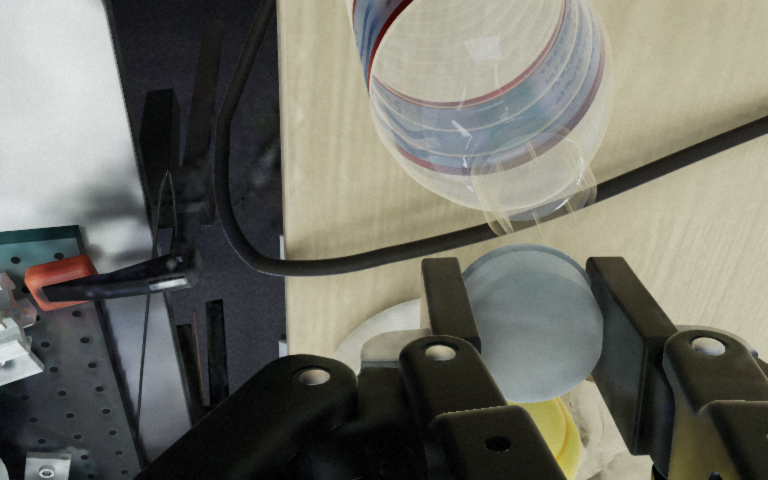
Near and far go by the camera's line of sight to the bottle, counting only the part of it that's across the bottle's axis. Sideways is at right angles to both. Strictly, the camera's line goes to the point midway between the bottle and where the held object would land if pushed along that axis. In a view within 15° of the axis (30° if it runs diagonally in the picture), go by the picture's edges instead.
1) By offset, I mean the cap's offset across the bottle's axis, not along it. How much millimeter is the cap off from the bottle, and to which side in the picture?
12 mm to the left

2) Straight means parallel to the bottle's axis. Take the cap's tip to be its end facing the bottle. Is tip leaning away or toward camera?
away

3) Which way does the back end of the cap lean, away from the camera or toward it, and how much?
Toward the camera, 21 degrees.

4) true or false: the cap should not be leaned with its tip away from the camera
true
